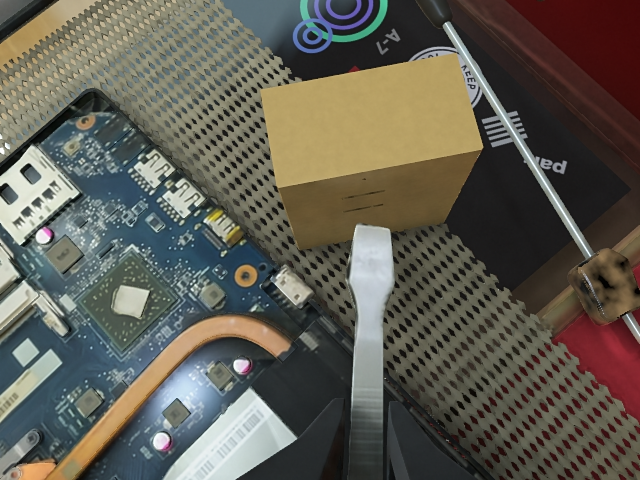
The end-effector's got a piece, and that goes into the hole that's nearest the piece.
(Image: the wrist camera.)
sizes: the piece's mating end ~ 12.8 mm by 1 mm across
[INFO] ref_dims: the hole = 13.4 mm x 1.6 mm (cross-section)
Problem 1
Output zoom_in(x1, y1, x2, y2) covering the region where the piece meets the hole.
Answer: zoom_in(230, 150, 500, 420)
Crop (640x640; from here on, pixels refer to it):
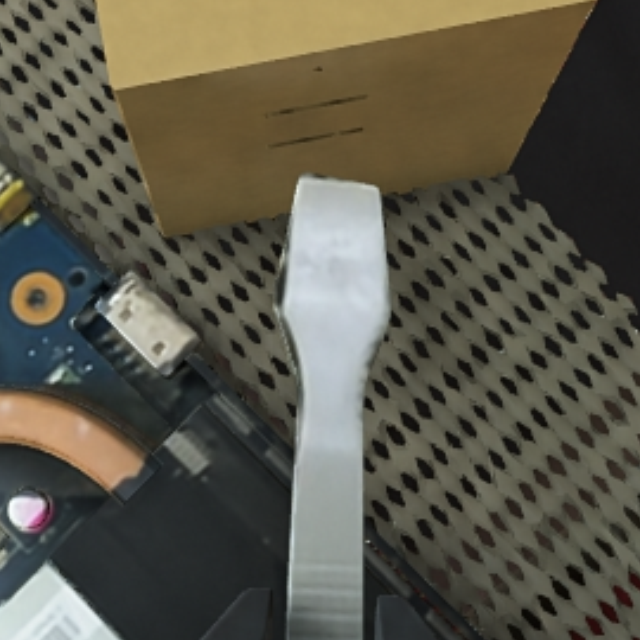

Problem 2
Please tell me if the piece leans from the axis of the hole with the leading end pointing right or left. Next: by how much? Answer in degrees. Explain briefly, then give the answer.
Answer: Leading end at (338, 174)
50 mm back along its center line: (327, 599)
If it were straight, that would be at (428, 592)
The difference has a component of 100.4 px left
At about 8.94 px/mm, that's 100.4 / 8.94 = 11.2 mm
Its rear end leans asin(11.2 / 50) = 13° that way, so its leading end points right
=> 13° right

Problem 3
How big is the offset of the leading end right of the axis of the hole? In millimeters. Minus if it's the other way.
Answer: 0.8

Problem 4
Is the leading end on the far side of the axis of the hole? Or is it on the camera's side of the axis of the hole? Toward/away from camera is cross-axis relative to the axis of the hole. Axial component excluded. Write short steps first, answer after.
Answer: Leading end at (338, 174), hole at (316, 105)
Gap along the axis ≈ 10.6 mm
Pushed straight in, it lands at (320, 95)
Its miss has a component of 9.6 px towards the camera
Scale that way ≈ 2.7 px/mm
Offset = 9.6 / 2.7 = 3.6 mm
=> camera's side
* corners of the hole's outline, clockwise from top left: (264, 113), (368, 93), (368, 98), (264, 117)
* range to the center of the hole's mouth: 17.3 cm
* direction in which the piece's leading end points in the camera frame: [0.05, -0.96, 0.27]
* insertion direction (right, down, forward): [-0.18, -0.94, 0.28]
